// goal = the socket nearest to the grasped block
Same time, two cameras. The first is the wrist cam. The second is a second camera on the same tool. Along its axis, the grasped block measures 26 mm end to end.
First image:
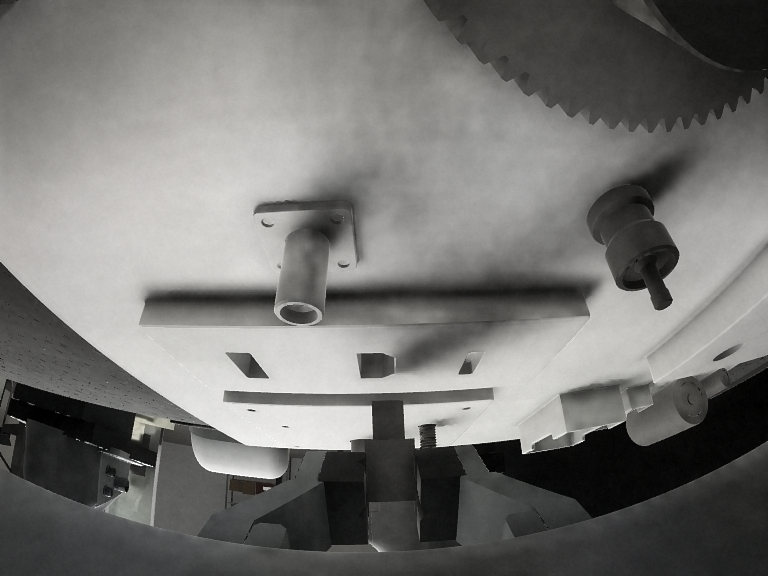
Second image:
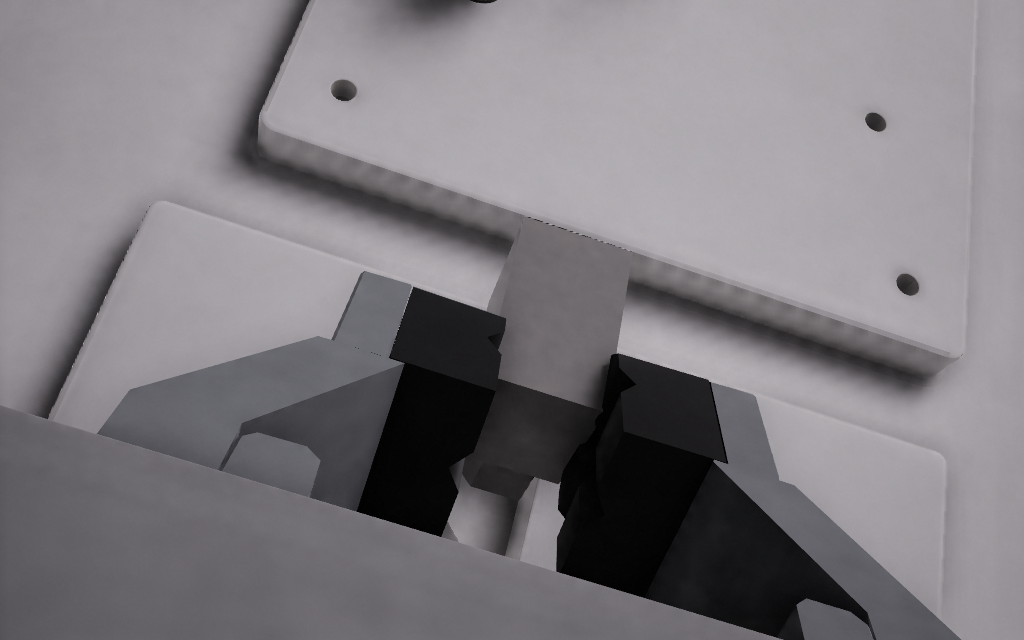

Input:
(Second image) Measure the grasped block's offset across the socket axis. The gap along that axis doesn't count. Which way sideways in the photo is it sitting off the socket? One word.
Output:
left
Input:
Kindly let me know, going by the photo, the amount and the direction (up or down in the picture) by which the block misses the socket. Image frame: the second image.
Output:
Up, 3.9 mm
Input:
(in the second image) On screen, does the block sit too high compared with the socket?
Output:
Yes
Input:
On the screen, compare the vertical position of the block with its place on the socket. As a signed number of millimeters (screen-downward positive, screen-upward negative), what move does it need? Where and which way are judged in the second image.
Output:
+3.9 mm
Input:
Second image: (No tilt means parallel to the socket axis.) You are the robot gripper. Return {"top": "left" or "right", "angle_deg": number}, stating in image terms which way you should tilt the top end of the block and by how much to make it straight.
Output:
{"top": "left", "angle_deg": 1.7}
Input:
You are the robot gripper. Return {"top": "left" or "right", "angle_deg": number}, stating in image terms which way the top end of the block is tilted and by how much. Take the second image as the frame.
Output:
{"top": "right", "angle_deg": 1.7}
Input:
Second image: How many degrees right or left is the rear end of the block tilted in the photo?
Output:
1.7° right.
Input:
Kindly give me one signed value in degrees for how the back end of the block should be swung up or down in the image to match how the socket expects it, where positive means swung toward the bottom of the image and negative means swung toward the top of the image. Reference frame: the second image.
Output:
+9.4°
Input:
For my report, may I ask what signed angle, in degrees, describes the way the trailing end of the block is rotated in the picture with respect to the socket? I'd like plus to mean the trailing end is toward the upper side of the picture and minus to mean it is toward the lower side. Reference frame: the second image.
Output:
+9.4°
